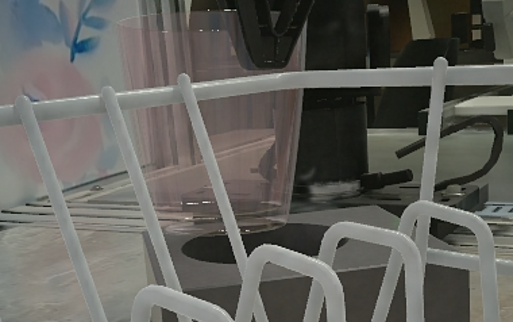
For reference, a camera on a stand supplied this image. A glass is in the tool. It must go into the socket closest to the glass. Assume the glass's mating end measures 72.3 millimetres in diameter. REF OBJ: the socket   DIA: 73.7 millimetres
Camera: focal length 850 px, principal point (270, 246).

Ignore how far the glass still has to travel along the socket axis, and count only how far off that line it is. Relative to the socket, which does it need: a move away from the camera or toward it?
toward
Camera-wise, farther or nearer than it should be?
Farther
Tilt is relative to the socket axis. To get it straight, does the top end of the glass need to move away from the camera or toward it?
Toward
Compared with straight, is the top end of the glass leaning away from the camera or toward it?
Away
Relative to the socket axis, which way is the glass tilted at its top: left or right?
right
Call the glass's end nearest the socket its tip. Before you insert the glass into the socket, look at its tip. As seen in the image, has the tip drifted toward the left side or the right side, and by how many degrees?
The left side, 2.2 degrees
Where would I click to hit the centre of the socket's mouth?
(265, 241)
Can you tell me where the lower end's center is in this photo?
(221, 226)
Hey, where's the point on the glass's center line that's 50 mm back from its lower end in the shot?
(216, 115)
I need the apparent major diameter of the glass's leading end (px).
134 px
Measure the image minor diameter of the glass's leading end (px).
18 px
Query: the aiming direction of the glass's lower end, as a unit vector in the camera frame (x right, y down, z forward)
[0.04, 0.99, 0.16]
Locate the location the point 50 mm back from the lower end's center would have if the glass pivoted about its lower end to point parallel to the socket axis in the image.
(211, 116)
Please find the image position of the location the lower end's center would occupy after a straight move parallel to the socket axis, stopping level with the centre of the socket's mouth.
(221, 236)
